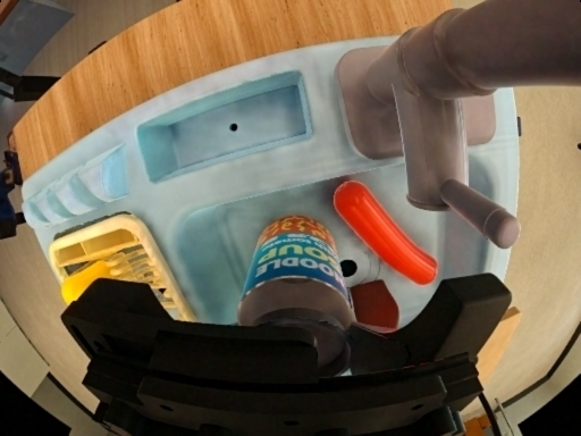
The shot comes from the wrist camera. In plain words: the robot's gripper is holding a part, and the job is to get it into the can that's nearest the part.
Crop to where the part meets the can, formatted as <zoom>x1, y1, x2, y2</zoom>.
<zoom>180, 216, 400, 436</zoom>
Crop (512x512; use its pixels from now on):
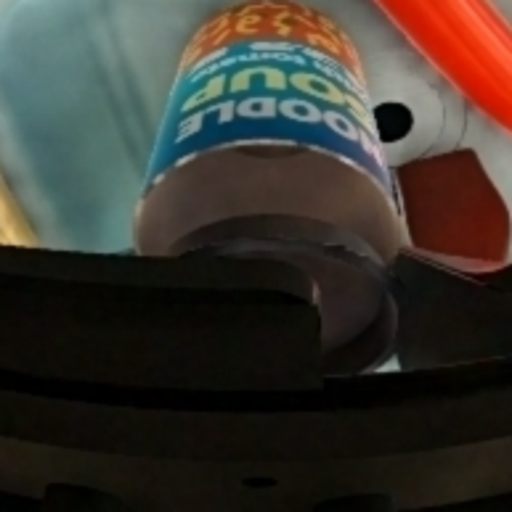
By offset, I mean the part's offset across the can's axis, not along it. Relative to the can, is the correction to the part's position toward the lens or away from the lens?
Toward the lens
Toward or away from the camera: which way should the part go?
Toward the camera
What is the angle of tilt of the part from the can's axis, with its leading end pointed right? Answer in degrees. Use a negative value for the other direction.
-2
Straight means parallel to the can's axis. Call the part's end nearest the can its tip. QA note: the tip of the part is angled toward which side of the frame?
Left
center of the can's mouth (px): [266, 247]
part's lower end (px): [268, 298]
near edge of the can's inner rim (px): [268, 142]
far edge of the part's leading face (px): [267, 361]
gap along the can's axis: 1.3 mm
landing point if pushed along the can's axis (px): [268, 294]
